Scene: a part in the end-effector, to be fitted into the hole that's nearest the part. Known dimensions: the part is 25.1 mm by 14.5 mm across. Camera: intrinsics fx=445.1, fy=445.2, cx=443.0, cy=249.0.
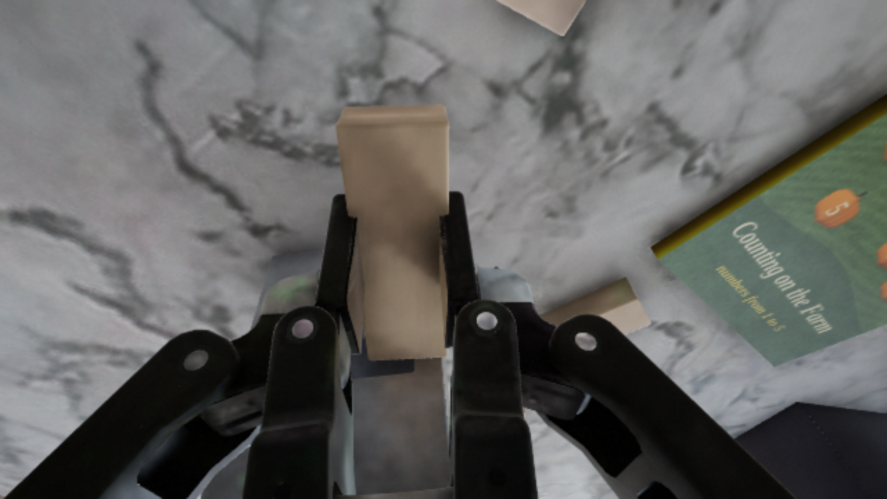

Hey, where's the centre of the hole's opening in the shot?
(374, 355)
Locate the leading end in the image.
(408, 343)
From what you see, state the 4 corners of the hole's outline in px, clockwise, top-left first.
(337, 340), (413, 332), (414, 372), (332, 381)
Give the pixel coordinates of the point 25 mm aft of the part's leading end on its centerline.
(404, 283)
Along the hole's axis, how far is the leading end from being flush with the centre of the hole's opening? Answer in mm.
4.6 mm
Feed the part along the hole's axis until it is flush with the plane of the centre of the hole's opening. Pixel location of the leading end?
(410, 351)
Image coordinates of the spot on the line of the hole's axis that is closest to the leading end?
(371, 347)
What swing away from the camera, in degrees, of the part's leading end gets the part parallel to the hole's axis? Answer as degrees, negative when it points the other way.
8
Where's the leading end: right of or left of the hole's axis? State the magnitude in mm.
11.9 mm right
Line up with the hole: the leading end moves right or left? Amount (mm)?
11.9 mm left
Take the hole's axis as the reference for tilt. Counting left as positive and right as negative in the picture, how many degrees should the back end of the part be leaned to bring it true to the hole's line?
7°
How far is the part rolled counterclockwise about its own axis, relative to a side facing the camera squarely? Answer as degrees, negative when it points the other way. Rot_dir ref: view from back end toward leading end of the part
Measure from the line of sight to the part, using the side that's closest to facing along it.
-3
